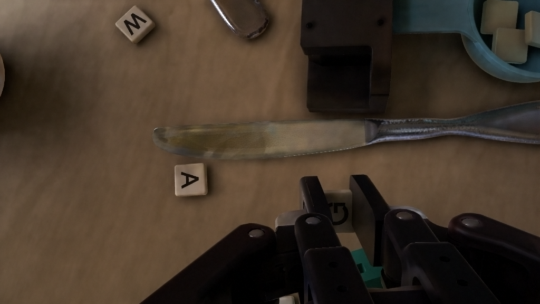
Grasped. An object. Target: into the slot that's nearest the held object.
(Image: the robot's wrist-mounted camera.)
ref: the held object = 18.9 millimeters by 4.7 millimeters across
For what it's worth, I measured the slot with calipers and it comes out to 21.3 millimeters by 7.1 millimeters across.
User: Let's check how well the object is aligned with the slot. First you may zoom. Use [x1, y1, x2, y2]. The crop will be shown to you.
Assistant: [280, 144, 440, 304]
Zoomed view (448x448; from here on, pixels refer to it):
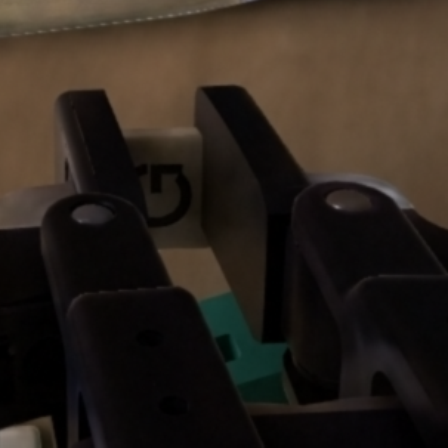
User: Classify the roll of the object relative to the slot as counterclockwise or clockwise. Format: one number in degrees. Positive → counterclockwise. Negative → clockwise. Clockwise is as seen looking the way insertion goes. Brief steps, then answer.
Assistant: Across its leading end, its midline runs from [93, 246] to [214, 244]
Matched to the slot, that would run from [94, 250] to [212, 240]
So it's rolled about 8° clockwise
Answer: -8
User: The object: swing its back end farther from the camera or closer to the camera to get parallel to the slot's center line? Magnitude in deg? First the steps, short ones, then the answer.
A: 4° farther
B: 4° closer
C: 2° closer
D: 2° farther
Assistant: Leading end at [153, 245]
10 mm back along its center line: [152, 186]
If it were straight, that would be at [138, 190]
The difference has a component of 2.1 px farther from the camera
At about 3.06 px/mm, that's 2.1 / 3.06 = 0.7 mm
Its back end leans asin(0.7 / 10) = 4° that way, so its leading end points closer to the camera
Answer: B
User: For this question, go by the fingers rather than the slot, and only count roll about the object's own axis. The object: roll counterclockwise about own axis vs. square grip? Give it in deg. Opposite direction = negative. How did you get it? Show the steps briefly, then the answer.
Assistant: Across its leading end, its midline runs from [93, 246] to [214, 244]
Square in the fingers, that would run from [94, 249] to [213, 241]
So it's rolled about 6° clockwise
Answer: -6
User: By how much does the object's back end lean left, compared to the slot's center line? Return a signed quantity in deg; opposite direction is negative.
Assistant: -13
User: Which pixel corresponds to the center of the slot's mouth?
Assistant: [174, 363]
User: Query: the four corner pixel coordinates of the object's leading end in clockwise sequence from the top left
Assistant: [93, 240], [212, 237], [216, 251], [94, 253]
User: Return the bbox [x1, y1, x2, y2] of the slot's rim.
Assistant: [108, 332, 243, 395]
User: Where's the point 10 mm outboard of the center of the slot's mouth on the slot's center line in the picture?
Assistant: [160, 312]
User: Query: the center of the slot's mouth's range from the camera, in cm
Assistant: 19.2 cm
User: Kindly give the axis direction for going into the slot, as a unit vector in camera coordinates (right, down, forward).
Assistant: [0.29, 0.91, 0.29]
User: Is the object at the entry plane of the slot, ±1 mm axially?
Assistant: no
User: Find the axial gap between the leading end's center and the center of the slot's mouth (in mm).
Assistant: 22.3
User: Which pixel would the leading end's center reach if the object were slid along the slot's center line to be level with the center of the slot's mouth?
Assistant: [186, 361]
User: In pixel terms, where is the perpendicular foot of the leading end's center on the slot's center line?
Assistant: [141, 247]
